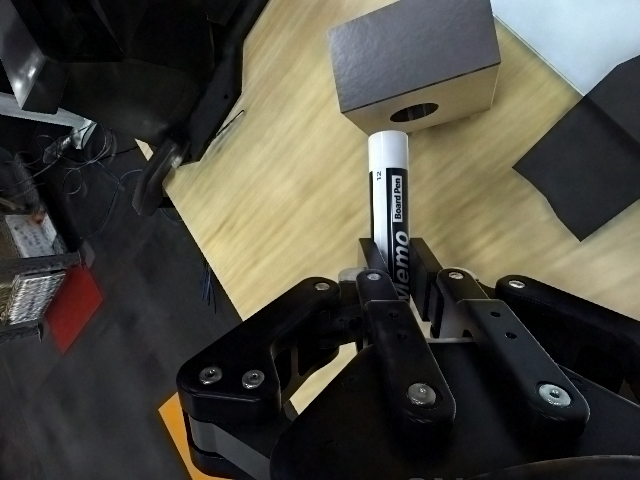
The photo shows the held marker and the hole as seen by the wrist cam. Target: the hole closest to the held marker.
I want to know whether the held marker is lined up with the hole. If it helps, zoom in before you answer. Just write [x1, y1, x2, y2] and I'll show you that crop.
[300, 70, 510, 280]
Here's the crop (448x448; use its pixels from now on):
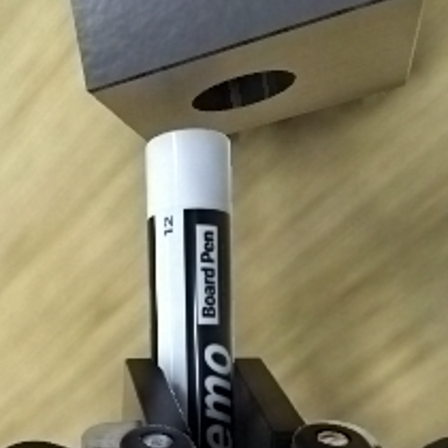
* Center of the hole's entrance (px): [243, 92]
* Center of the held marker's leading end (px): [187, 143]
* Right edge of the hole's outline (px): [295, 78]
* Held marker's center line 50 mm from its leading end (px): [191, 371]
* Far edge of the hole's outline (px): [243, 106]
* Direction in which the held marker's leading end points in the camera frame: [0.00, -1.00, 0.10]
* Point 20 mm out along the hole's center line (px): [259, 180]
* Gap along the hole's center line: 9.6 mm
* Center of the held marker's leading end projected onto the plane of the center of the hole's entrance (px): [179, 100]

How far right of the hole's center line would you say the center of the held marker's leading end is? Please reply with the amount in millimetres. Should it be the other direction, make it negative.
-13.6

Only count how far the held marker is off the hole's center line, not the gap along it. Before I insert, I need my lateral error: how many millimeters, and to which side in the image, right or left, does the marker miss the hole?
13.6 mm, left

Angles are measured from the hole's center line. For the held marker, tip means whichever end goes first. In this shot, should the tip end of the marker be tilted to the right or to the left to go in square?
It should be tilted to the left.

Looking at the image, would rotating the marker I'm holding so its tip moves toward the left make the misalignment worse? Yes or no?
No

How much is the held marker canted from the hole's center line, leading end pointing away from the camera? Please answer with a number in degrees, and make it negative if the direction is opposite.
7

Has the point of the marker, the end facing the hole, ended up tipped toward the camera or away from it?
Away from it

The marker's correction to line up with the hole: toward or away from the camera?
Away

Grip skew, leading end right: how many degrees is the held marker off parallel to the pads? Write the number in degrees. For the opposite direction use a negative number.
0
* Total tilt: 11°
